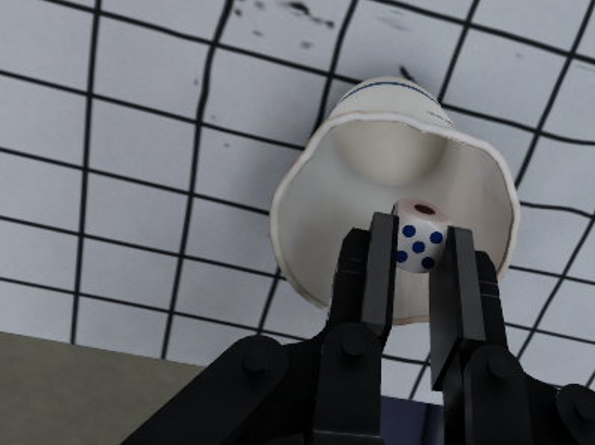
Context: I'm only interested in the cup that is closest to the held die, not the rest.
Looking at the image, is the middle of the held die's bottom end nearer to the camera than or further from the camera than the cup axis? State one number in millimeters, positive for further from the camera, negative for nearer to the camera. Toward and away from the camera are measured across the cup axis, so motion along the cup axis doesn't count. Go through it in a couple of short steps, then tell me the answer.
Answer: Leading end at [414, 223], cup at [400, 229]
Gap along the axis ≈ 2.5 mm
Pushed straight in, it lands at [414, 218]
Its miss has a component of 10.0 px nearer to the camera
Scale that way ≈ 2.76 px/mm
Offset = 10.0 / 2.76 = 3.6 mm
Answer: -3.6

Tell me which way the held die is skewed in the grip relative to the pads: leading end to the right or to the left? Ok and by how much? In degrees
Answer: 0 deg

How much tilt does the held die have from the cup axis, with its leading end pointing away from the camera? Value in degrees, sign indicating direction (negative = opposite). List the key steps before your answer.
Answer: Leading end at [414, 223]
10 mm back along its center line: [416, 237]
If it were straight, that would be at [415, 243]
The difference has a component of 5.1 px nearer to the camera
At about 2.93 px/mm, that's 5.1 / 2.93 = 1.7 mm
Its tail end leans asin(1.7 / 10) = 10° that way, so its leading end points further from the camera
Answer: 10
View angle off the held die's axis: 24 deg
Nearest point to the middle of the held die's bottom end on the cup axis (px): [400, 234]
